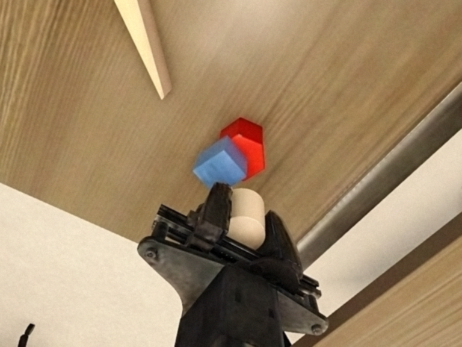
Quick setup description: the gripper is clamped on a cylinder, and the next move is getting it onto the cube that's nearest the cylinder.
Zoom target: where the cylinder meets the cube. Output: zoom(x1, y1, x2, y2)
zoom(150, 110, 320, 280)
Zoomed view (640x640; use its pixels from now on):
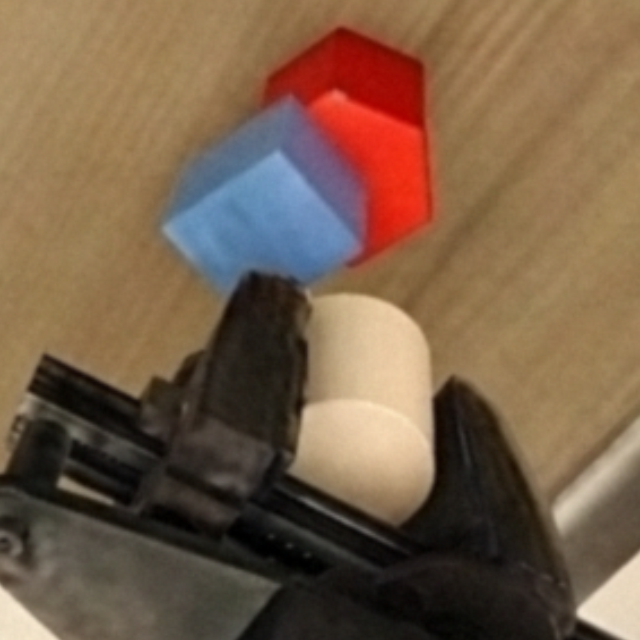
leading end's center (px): (346, 361)
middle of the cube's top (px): (261, 240)
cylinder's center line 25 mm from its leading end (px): (339, 455)
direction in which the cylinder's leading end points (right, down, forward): [0.07, -0.51, 0.86]
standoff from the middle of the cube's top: 28.5 mm
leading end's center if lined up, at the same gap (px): (245, 321)
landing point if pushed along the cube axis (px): (351, 277)

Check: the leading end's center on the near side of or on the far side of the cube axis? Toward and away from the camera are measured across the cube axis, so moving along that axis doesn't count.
far side

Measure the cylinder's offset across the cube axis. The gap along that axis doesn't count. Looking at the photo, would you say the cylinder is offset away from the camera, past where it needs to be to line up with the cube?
Yes

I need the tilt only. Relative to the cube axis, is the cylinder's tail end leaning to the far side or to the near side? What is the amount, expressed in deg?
far side, 1°
